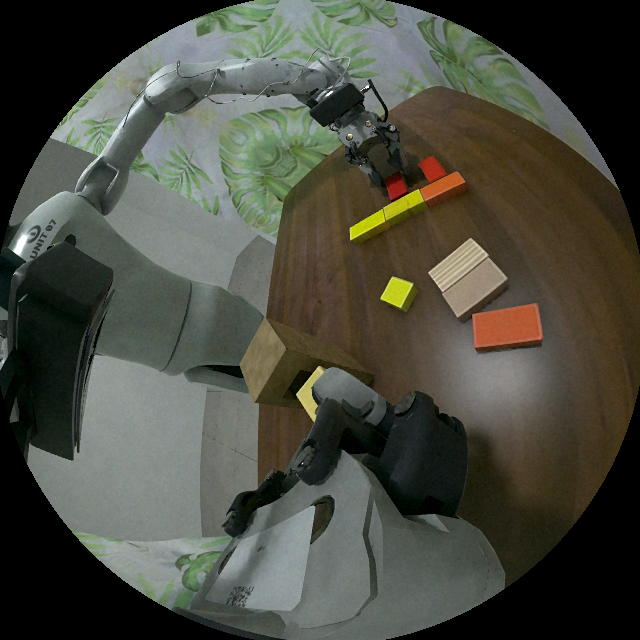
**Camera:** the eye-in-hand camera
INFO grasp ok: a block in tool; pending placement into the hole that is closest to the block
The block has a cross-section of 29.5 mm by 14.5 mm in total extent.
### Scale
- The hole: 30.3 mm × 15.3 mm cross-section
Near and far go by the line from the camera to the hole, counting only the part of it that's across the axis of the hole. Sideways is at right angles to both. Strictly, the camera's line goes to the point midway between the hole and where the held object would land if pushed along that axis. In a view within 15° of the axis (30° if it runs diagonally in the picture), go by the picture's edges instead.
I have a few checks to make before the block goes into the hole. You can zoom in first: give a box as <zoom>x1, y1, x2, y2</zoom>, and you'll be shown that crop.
<zoom>250, 310, 350, 410</zoom>
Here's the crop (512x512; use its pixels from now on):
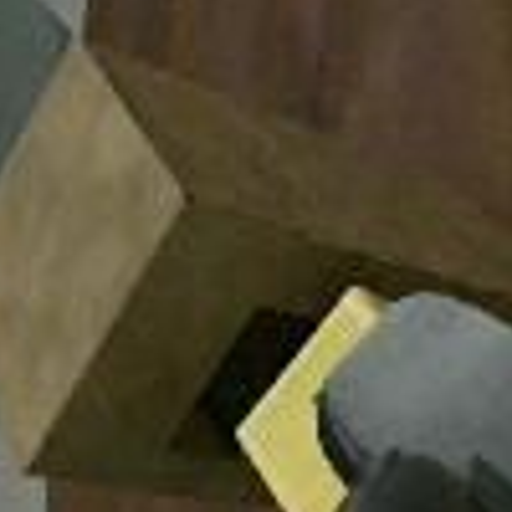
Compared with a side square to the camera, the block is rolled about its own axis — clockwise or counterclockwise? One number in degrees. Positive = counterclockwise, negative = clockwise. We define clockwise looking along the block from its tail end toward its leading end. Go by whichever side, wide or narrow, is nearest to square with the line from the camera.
21
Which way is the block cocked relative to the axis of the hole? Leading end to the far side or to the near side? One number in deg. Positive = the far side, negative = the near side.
2
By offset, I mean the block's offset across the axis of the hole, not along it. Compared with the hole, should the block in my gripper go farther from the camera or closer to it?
It should go farther from the camera.
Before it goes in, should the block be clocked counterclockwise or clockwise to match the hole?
counterclockwise
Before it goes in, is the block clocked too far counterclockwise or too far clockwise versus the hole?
clockwise
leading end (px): (323, 372)
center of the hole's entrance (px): (245, 387)
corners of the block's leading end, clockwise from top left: (352, 282), (413, 312), (296, 453), (231, 431)
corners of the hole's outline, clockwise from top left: (256, 304), (329, 322), (236, 460), (163, 450)
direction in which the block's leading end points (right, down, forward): [-0.47, -0.40, 0.78]
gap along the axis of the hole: 11.0 mm
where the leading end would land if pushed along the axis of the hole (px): (290, 328)
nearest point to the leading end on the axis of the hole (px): (275, 432)
